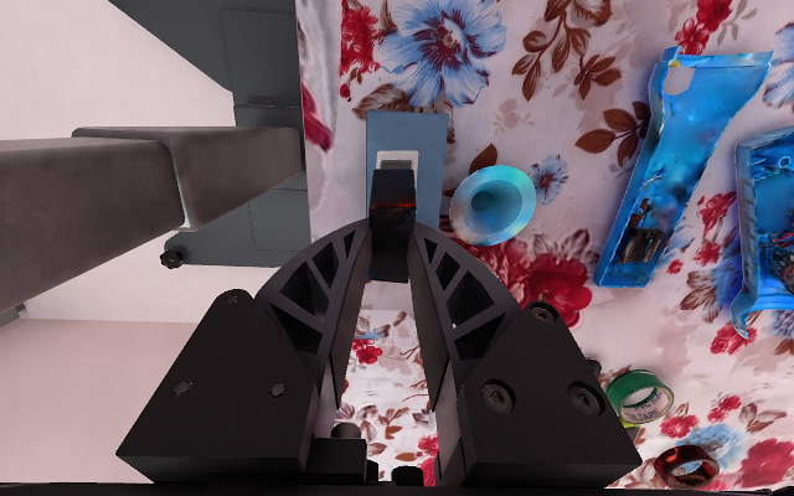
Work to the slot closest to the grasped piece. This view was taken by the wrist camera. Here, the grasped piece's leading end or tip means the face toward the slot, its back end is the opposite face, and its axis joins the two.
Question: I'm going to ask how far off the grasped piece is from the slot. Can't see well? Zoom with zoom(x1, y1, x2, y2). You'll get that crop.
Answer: zoom(300, 120, 490, 310)
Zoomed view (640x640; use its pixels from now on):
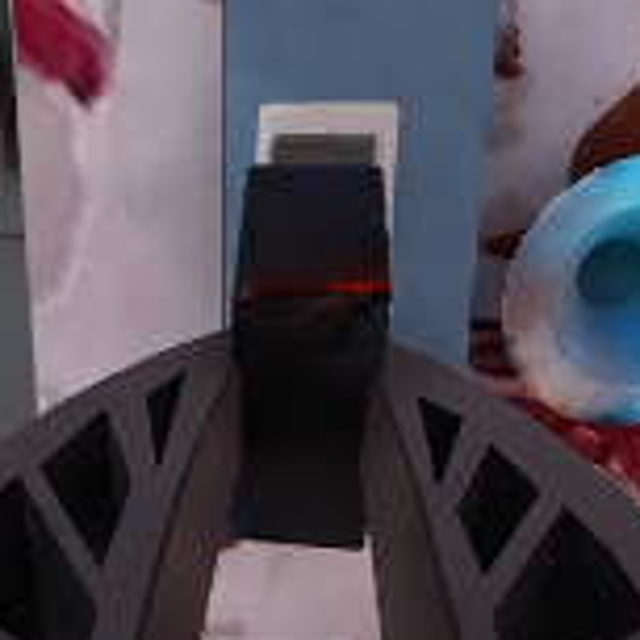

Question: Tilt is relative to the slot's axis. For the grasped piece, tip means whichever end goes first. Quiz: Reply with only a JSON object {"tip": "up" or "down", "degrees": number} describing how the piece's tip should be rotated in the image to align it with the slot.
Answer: {"tip": "down", "degrees": 21.6}

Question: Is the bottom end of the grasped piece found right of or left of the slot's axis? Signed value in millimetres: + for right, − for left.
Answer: -2

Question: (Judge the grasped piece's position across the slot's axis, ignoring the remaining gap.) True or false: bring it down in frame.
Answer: True

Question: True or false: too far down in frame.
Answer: False

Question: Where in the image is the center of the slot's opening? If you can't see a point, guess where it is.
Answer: [316, 266]

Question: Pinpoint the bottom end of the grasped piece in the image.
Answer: [303, 303]

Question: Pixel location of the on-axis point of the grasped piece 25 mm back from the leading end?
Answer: [300, 430]

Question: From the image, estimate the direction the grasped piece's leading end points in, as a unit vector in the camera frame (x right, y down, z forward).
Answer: [0.00, -0.69, 0.72]

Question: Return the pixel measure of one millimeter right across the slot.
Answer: 5.7

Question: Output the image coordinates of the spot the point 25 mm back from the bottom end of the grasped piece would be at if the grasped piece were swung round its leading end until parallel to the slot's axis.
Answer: [304, 361]

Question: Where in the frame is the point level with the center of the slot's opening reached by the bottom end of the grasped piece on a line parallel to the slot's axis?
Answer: [303, 242]

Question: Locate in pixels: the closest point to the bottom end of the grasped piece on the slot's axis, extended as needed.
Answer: [320, 333]
